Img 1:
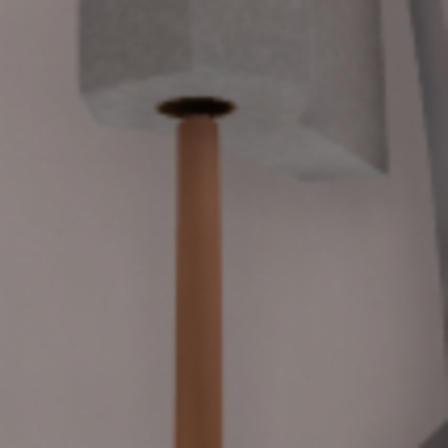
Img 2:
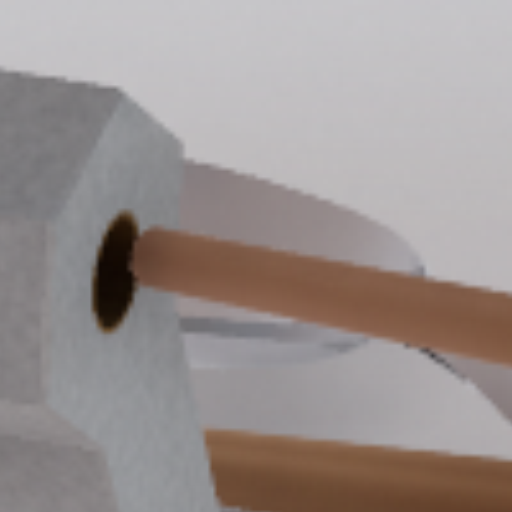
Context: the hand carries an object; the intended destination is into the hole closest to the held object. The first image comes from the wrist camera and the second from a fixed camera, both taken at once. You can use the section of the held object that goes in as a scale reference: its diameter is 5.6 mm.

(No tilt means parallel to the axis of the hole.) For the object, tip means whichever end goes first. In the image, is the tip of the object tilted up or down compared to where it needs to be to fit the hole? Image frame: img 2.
up
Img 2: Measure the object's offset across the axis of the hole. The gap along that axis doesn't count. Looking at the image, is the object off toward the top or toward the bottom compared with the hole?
It's off toward the top of the image.
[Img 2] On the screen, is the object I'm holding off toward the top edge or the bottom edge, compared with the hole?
top
